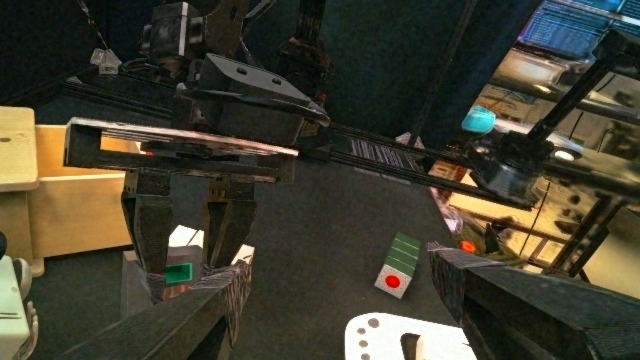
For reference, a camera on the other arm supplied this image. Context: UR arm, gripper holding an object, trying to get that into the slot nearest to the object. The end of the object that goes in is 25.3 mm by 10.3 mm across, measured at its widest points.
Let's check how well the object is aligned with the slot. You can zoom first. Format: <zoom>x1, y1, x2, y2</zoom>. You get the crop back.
<zoom>110, 240, 210, 340</zoom>
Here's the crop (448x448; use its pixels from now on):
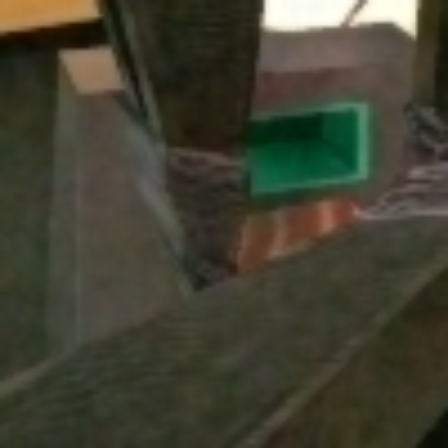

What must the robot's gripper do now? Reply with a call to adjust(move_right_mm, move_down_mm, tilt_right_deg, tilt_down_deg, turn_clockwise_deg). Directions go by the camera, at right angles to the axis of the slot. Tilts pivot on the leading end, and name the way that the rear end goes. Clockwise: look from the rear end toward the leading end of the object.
adjust(2.5, -12.8, 0, 3, 2)

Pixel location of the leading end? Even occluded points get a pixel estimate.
(272, 239)

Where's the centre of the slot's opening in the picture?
(277, 151)

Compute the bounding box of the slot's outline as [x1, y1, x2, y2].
[194, 108, 356, 197]

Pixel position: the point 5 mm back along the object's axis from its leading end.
(278, 246)

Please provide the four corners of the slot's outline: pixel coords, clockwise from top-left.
(194, 127), (356, 108), (356, 175), (194, 197)

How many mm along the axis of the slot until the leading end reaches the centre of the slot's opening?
Hard to tell from this far: about 0 to 21 mm. A closer look would settle it.

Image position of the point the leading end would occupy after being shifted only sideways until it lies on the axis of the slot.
(287, 163)

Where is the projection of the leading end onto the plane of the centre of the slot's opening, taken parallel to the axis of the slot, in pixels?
(263, 225)
